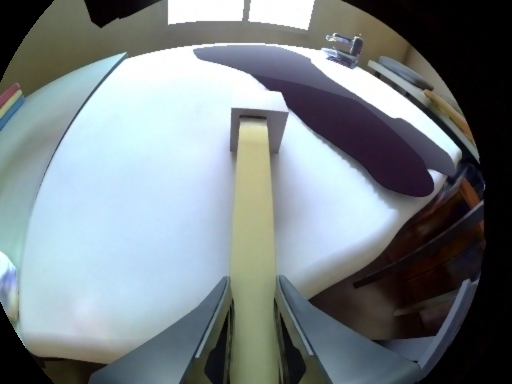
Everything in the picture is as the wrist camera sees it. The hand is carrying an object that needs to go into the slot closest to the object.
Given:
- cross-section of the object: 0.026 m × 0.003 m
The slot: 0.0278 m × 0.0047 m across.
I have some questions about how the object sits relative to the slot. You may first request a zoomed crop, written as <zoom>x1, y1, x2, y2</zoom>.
<zoom>210, 100, 310, 200</zoom>
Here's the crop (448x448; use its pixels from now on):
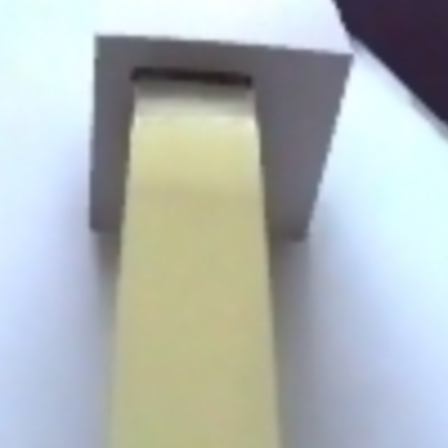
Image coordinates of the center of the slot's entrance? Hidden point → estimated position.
(192, 78)
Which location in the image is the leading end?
(195, 87)
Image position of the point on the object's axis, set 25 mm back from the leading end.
(195, 155)
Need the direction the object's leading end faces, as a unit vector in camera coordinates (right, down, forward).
[0.00, -0.82, 0.58]
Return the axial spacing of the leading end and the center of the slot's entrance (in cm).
0.43 cm
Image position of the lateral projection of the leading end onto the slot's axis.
(193, 88)
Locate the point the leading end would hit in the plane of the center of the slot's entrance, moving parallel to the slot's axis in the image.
(194, 78)
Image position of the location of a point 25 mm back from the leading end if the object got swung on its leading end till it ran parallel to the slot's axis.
(202, 153)
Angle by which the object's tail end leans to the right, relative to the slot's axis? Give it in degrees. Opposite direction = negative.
-3
